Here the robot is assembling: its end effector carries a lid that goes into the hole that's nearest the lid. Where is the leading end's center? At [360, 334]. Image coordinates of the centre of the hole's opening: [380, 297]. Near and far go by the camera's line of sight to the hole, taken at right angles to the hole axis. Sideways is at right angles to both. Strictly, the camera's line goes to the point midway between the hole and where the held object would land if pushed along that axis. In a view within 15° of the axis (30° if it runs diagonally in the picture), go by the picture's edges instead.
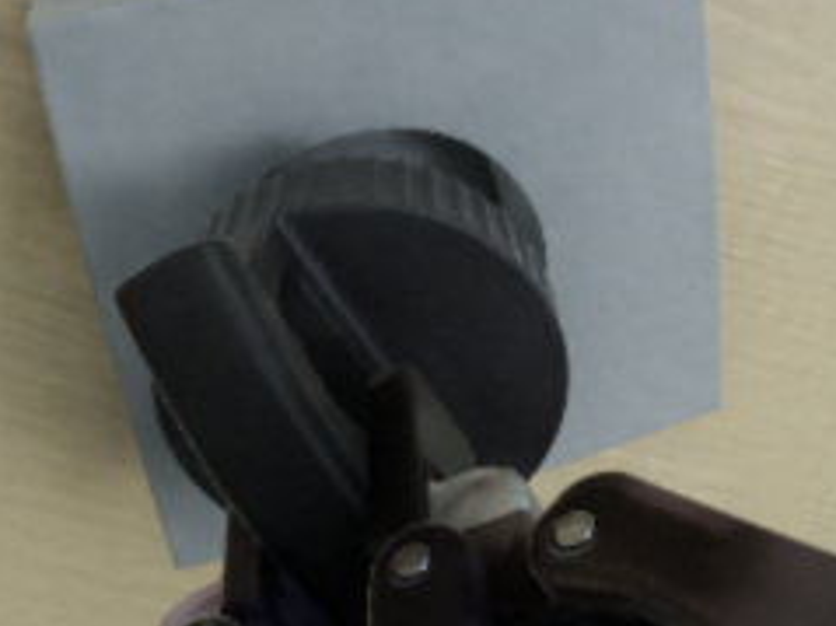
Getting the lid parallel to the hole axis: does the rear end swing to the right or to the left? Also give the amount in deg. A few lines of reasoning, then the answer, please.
Leading end at [360, 334]
50 mm back along its center line: [358, 506]
If it were straight, that would be at [446, 493]
The difference has a component of 82.6 px to the left
At about 7.26 px/mm, that's 82.6 / 7.26 = 11.4 mm
Its rear end leans asin(11.4 / 50) = 13° that way, so its leading end points to the right
So: 13 degrees right
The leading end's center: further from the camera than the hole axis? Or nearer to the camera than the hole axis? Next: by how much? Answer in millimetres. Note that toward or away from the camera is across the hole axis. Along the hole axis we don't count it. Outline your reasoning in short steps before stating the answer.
Leading end at [360, 334], hole at [380, 297]
Gap along the axis ≈ 23.6 mm
Pushed straight in, it lands at [331, 281]
Its miss has a component of 38.2 px nearer to the camera
Scale that way ≈ 4.43 px/mm
Offset = 38.2 / 4.43 = 8.6 mm
So: 8.6 mm nearer
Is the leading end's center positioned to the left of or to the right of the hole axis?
Left
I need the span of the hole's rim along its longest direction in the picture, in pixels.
354
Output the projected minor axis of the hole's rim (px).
307
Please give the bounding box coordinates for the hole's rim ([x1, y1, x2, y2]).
[203, 127, 546, 446]
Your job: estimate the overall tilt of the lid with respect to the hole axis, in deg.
14
